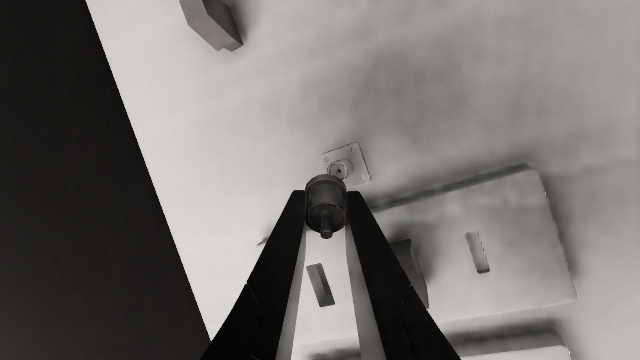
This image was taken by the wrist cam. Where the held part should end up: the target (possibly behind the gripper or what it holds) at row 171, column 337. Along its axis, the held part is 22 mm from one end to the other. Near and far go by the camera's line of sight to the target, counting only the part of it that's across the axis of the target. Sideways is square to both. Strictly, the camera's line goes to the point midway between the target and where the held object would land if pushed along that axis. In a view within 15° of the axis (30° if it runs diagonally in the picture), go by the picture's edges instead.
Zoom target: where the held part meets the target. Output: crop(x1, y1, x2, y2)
crop(260, 150, 390, 280)
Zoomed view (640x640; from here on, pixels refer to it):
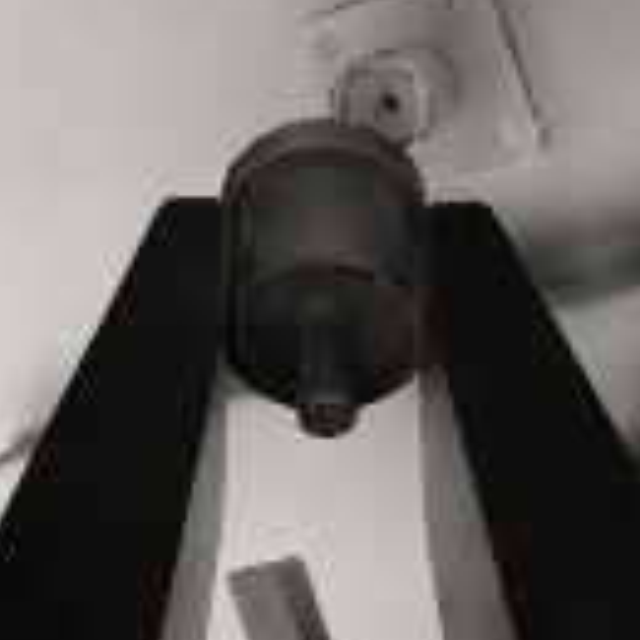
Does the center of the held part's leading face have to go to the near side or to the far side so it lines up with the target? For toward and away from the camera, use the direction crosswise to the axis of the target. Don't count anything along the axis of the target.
Near side
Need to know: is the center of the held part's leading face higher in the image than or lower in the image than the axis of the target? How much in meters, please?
Lower, 0.0038 m
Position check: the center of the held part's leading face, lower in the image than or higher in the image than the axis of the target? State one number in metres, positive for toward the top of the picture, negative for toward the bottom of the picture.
-0.0038
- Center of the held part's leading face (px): (323, 199)
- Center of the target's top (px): (379, 107)
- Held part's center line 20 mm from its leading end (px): (326, 394)
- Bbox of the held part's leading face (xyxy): [220, 114, 424, 278]
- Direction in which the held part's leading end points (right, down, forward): [0.00, -0.57, 0.82]
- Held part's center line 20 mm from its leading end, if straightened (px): (236, 256)
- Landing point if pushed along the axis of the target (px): (358, 176)
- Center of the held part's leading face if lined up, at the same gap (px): (345, 124)
